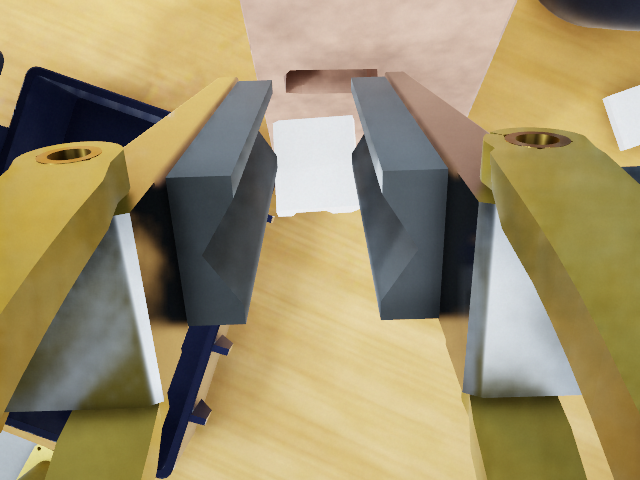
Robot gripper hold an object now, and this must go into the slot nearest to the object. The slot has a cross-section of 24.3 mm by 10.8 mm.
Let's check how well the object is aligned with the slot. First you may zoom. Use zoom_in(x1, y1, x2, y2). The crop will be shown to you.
zoom_in(180, 0, 450, 270)
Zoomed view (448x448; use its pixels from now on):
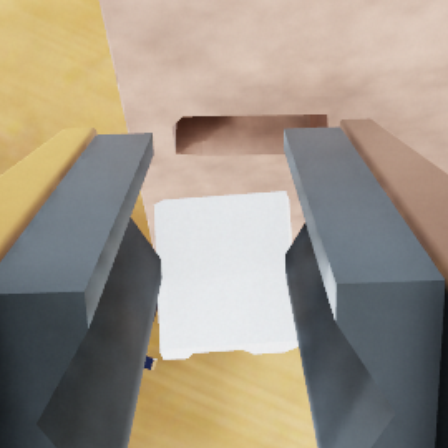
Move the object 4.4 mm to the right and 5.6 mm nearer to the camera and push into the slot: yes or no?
No. That move goes the wrong way. Tilt the object's rear end 3 deg to the left and 7 deg nearer to the camera, pivoting on its leading end. Shift the object 4.4 mm to the right and 5.6 mm further from the camera. Then slide it straight in.
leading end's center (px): [221, 204]
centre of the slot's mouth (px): [250, 135]
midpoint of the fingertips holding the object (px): [220, 208]
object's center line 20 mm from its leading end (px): [229, 336]
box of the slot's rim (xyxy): [173, 114, 328, 155]
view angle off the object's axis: 67 deg
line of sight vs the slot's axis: 56 deg
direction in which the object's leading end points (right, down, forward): [-0.06, -0.98, 0.20]
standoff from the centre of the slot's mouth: 15.2 mm
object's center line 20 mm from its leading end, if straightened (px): [221, 331]
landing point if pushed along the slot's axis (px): [222, 114]
